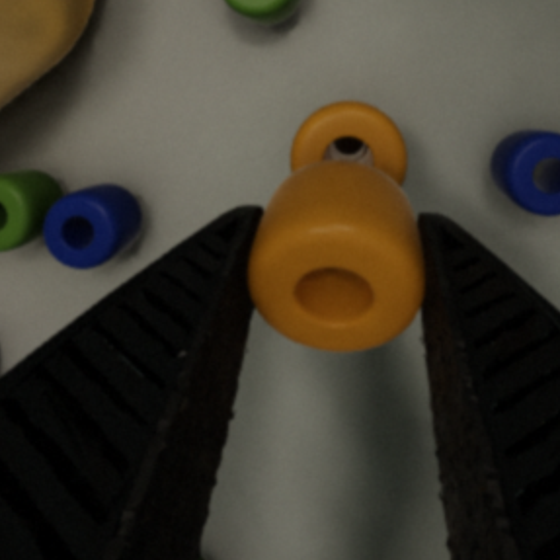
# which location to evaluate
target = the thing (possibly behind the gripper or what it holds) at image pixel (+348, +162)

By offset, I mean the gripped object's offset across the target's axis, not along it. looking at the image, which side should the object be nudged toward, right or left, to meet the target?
right
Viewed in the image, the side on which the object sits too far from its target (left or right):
Left
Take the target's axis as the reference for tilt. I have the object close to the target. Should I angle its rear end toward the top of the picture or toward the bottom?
Top
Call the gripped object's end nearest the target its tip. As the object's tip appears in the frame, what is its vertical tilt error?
Tip tilted up
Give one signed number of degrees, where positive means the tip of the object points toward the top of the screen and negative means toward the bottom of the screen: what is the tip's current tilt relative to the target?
22.1
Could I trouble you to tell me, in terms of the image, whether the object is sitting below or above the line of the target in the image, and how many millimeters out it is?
Below, 8.1 mm
